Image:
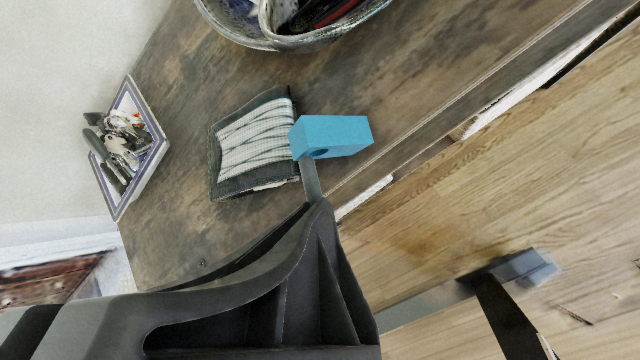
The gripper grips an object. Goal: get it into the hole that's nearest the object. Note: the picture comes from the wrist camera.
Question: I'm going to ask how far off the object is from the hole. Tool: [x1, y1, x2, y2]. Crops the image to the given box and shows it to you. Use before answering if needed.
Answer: [250, 120, 350, 220]
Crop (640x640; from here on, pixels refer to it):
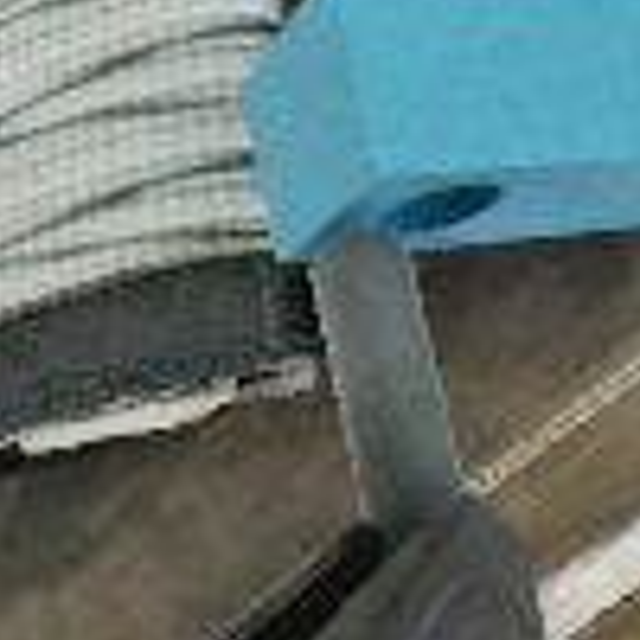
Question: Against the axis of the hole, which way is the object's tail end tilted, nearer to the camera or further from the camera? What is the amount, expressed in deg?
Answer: 0°
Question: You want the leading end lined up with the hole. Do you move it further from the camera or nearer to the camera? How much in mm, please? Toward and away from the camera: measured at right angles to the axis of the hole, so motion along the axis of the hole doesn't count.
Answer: Unclear from this view: somewhere between 1.0 mm further and 13.0 mm further. A closer look or another angle would help.
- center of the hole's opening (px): (436,211)
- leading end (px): (355,243)
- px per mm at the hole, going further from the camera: 2.4
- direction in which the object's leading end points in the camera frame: [-0.23, -0.96, 0.14]
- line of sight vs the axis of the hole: 75°
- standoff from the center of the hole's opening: 2.5 mm
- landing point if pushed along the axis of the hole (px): (349,221)
